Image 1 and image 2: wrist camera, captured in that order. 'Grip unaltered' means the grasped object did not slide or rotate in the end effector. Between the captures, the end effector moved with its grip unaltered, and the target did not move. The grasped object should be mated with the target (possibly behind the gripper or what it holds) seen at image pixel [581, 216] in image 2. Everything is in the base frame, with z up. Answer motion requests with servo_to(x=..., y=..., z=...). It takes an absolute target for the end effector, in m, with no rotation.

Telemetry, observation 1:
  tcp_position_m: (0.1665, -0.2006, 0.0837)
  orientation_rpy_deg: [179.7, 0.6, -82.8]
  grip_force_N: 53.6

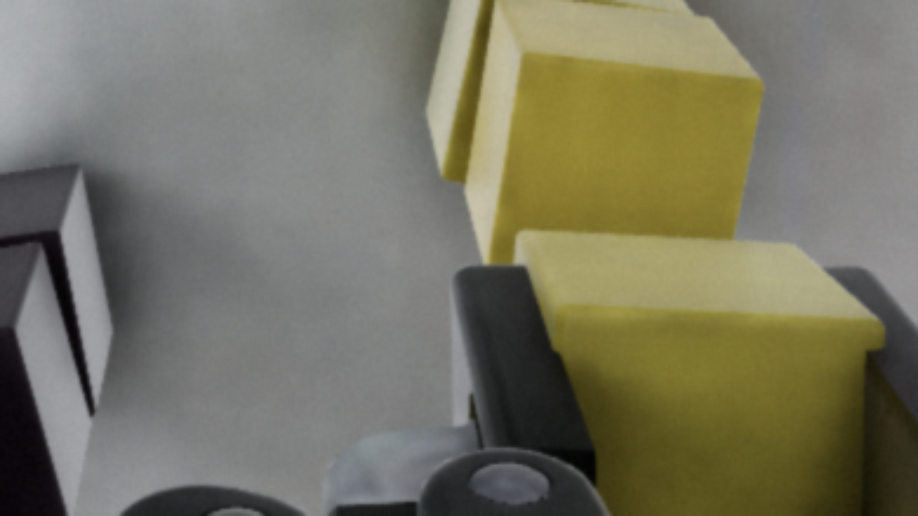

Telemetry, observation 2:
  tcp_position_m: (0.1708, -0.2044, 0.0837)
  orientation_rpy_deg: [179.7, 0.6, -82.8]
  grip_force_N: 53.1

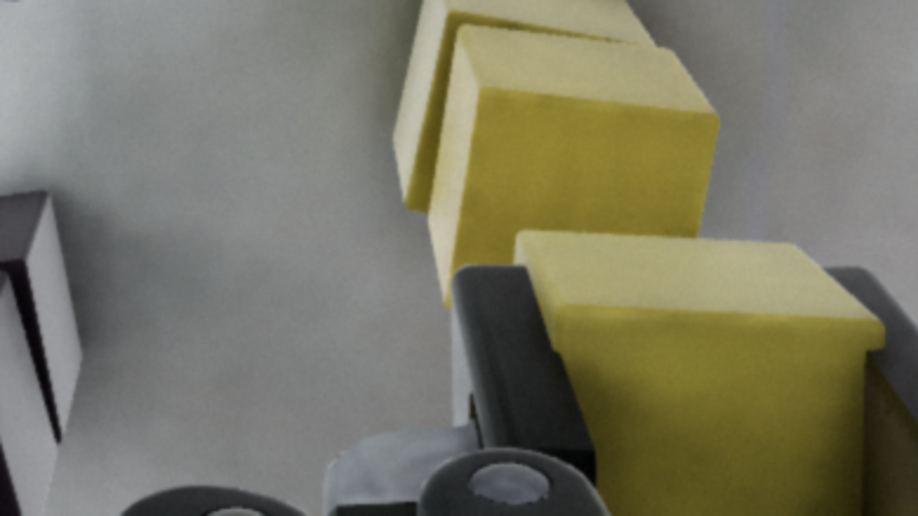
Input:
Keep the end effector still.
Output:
servo_to(x=0.1708, y=-0.2044, z=0.0837)
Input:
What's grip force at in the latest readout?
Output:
53.1 N
